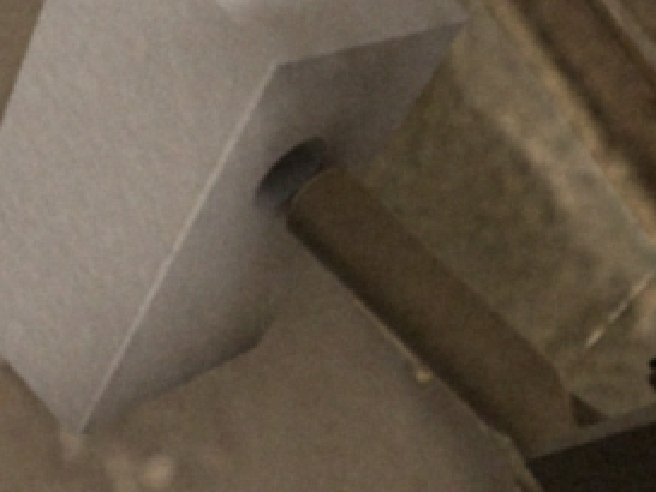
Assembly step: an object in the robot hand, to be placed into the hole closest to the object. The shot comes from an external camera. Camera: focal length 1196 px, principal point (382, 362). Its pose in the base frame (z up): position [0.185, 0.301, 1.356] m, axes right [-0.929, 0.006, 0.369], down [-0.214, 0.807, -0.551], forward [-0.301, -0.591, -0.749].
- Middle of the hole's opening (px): (289, 173)
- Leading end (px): (314, 198)
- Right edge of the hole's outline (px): (325, 139)
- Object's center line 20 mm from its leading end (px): (430, 309)
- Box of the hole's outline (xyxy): [252, 136, 326, 209]
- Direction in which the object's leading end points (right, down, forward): [-0.67, -0.67, 0.32]
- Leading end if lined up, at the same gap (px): (301, 185)
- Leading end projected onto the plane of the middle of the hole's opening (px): (304, 187)
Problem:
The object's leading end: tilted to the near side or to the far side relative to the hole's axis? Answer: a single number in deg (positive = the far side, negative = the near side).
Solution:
7
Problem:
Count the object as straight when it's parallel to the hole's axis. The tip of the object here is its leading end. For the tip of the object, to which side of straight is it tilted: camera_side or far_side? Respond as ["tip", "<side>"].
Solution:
["tip", "far_side"]
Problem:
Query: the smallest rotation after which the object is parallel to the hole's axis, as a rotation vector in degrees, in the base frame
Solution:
[-5, -5, 4]
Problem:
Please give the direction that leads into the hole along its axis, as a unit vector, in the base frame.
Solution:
[0.72, -0.69, 0.00]
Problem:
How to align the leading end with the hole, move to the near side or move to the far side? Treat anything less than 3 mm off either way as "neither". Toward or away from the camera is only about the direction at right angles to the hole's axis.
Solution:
Near side
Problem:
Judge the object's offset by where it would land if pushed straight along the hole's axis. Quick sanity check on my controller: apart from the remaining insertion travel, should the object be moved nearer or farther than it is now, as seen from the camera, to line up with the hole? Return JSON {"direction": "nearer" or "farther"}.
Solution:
{"direction": "nearer"}
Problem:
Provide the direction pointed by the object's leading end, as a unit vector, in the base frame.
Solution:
[0.67, -0.73, -0.11]
